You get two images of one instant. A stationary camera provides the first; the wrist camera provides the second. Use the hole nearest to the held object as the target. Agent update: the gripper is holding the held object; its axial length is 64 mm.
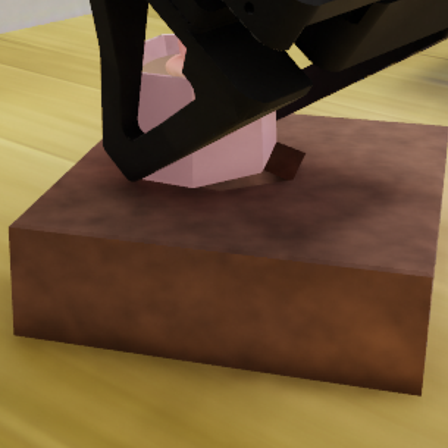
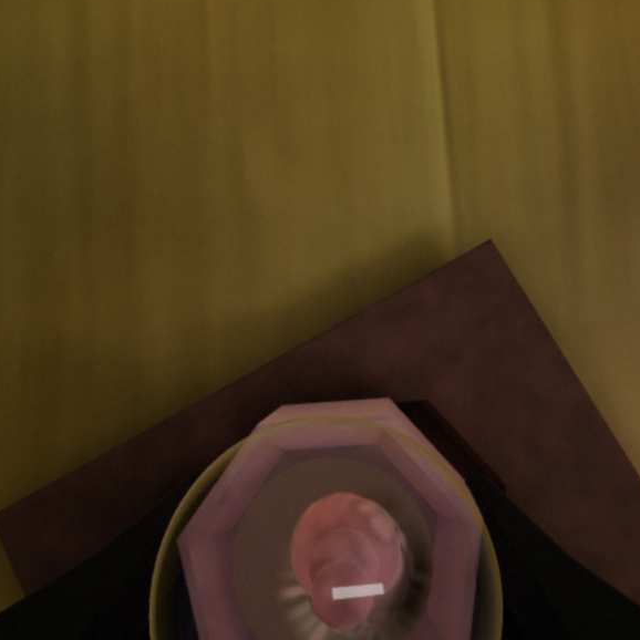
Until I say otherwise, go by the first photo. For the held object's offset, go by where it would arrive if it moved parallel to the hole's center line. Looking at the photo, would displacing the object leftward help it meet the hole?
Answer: No
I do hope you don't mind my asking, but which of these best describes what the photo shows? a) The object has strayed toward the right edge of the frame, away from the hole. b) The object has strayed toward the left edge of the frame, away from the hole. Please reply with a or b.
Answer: b
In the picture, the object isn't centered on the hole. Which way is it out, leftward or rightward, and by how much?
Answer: Leftward, 6.9 mm
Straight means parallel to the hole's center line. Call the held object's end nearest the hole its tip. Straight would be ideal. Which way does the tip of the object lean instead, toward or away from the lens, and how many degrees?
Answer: Away from the lens, 4°
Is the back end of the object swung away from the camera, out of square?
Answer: No
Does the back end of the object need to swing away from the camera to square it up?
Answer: Yes
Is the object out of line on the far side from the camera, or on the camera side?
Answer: On the camera side, 4.0 mm.
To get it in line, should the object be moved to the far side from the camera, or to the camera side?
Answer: To the far side from the camera, 4.0 mm.
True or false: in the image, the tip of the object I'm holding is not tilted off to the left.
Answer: True
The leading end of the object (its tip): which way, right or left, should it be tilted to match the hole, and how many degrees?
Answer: Left, 3°
